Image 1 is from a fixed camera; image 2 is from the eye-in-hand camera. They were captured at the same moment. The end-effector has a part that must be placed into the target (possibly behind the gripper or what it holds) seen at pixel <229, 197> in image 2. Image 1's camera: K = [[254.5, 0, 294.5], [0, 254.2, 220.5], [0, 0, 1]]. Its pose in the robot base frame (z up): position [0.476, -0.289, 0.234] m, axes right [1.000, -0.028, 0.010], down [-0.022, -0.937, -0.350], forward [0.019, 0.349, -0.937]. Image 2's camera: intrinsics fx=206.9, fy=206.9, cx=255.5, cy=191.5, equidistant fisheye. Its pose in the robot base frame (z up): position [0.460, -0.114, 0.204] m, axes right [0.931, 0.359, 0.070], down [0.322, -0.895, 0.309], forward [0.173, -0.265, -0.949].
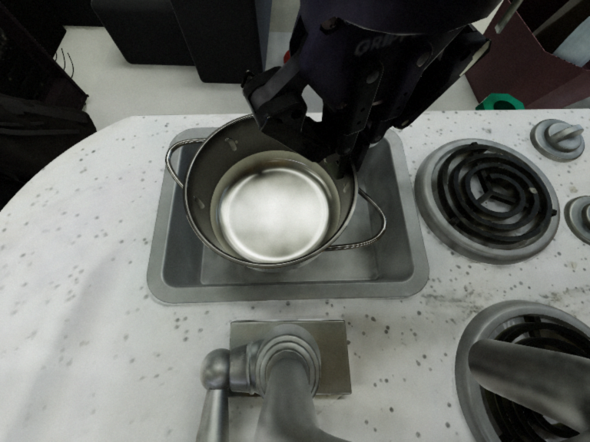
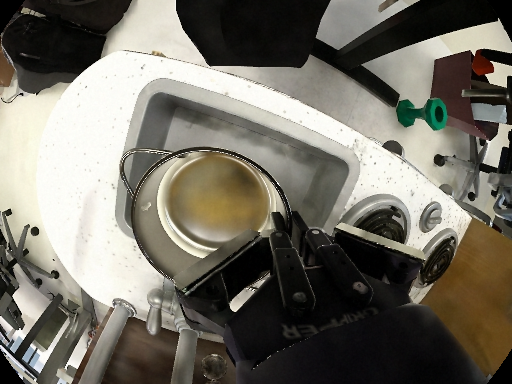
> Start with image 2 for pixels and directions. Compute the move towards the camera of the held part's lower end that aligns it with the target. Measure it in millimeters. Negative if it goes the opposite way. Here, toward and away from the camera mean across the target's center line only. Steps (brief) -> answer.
Image 2: leading end at [216, 204], target at [229, 197]
Image 1: leading end at [276, 212], target at [287, 202]
Let g be the gap along the axis, d the offset away from image 2's camera, and s the offset to the right in image 2
s ≈ -11.2 mm
In image 2 it looks 9.6 mm out along the axis: 0.34 g + 0.94 d + 0.07 s = 9.6
In image 1 it looks -8.7 mm out along the axis: 0.42 g - 0.91 d + 0.08 s = -8.7
Solving: g = 3.0 mm, d = 10.0 mm
Final answer: 10.0

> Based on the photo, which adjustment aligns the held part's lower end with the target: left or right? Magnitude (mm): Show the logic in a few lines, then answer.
Leading end at [216, 204], target at [229, 197]
Gap along the axis ≈ 3.0 mm
Pushed straight in, it lands at [217, 203]
Its miss has a component of 10.9 px left
Scale that way ≈ 0.97 px/mm
Offset = 10.9 / 0.97 = 11.2 mm
Final answer: right, 11.2 mm

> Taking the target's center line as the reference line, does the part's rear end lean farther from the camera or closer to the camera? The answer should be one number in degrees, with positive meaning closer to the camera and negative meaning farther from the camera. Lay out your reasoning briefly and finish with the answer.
If it were straight, the part would be seen about 22° from end-on
It's seen about 23° from end-on
Its rear end leans 23 - 22 = 1° farther from the camera, so its leading end points closer to the camera
Final answer: -1

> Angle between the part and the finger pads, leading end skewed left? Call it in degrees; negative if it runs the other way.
0
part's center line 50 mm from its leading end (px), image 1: [272, 187]
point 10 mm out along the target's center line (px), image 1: [287, 198]
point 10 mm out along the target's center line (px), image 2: [229, 200]
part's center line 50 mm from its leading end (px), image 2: [209, 227]
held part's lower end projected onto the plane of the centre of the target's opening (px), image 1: [277, 213]
